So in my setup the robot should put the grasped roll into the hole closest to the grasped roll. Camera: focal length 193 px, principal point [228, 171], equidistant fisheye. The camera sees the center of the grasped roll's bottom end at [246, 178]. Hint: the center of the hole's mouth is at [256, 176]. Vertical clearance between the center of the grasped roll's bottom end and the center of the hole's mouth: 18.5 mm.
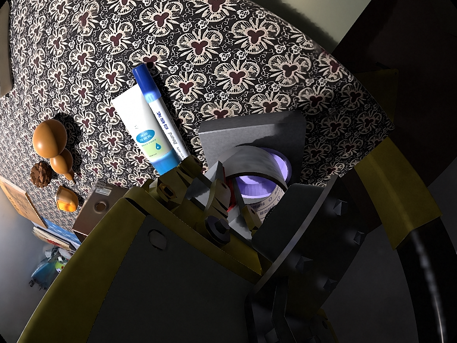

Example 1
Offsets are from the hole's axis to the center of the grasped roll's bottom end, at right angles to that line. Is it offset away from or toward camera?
Toward

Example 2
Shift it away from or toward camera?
Away

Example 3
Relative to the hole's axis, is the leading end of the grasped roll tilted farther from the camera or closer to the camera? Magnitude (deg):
17 degrees farther

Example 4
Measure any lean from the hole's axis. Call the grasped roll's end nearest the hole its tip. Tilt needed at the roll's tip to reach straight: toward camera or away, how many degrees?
Toward, 17°
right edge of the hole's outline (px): [287, 173]
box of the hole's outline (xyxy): [224, 151, 287, 196]
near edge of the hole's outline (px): [254, 151]
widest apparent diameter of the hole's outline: 63 px
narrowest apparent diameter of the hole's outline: 44 px
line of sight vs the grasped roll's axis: 29 degrees
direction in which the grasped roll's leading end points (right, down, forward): [0.07, -0.46, 0.89]
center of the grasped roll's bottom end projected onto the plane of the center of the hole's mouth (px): [245, 167]
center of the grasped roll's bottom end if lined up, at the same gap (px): [257, 187]
